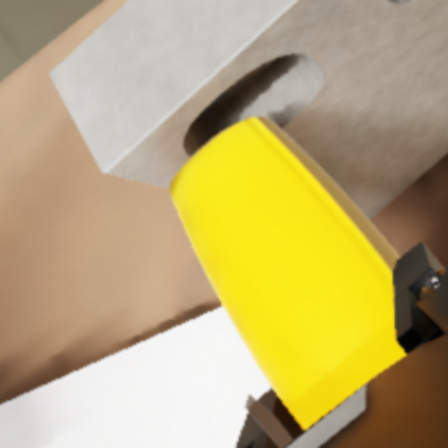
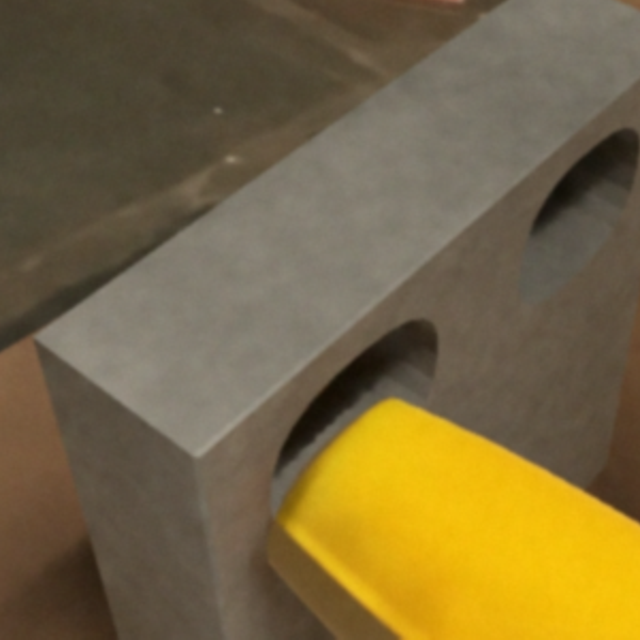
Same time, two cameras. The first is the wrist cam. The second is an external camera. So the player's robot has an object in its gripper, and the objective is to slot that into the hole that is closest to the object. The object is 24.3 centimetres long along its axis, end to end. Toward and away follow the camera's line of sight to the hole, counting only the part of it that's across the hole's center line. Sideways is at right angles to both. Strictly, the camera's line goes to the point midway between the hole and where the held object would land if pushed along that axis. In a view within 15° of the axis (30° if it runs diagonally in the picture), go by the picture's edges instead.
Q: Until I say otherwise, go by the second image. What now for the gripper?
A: Swing the object's back end 5° closer to the camera, pivoting on its leading end. Shift the object 7 mm up in the image and 8 mm farther from the camera. Then slide it straight in.
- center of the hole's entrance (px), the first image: [256, 110]
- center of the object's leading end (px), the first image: [215, 148]
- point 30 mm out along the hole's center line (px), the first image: [330, 223]
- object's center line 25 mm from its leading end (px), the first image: [283, 243]
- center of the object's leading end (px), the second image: [318, 469]
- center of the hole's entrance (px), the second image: [359, 424]
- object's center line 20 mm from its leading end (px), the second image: [450, 563]
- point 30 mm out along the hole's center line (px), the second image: [549, 552]
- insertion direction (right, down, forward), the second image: [-0.79, -0.44, 0.43]
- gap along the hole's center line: 3 mm
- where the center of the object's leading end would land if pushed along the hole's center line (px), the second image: [302, 457]
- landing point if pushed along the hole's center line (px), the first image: [210, 138]
